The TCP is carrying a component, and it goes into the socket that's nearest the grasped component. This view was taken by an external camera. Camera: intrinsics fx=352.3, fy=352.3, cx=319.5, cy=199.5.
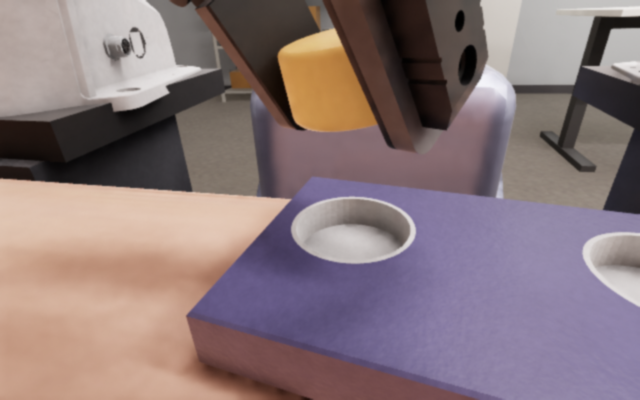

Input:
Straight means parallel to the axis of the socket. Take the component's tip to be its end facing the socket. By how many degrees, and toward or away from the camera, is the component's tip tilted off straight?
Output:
5 degrees, away from the camera.
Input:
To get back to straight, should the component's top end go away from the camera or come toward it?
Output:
Away
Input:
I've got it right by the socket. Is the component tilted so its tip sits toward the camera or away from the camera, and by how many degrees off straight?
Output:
Tip away from the camera, 5°
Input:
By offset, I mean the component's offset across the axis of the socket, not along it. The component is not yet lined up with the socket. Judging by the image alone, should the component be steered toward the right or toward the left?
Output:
Toward the left
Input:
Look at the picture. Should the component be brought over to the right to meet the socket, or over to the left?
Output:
left
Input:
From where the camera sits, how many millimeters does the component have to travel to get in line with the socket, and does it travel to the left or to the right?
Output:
0.8 mm, to the left
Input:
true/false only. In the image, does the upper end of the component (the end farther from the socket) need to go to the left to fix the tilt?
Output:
false
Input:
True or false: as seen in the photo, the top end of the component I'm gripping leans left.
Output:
True
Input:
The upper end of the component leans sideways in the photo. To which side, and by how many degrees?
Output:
Left, 10°
